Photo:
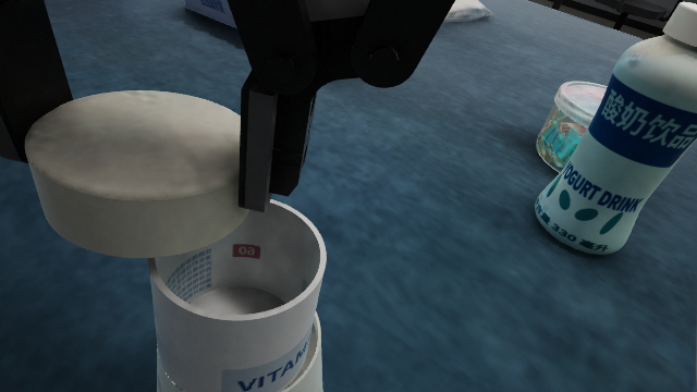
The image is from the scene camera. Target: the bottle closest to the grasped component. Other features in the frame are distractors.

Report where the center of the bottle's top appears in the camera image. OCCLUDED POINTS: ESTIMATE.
(241, 248)

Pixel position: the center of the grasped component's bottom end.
(156, 193)

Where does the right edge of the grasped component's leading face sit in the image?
(251, 193)

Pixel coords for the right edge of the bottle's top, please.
(325, 242)

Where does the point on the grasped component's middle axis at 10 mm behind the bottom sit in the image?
(154, 163)

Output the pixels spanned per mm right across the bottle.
3.6

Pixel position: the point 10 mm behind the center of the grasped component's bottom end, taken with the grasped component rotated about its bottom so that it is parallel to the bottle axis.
(153, 163)

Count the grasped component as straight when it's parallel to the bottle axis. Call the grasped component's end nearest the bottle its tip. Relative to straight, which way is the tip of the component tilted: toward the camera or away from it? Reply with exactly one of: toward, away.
toward

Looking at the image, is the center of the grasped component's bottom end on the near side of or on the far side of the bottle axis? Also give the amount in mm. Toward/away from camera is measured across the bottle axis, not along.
16 mm to the far side

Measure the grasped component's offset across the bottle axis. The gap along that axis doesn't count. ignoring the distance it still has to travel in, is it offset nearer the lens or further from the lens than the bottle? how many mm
further from the lens, 16 mm
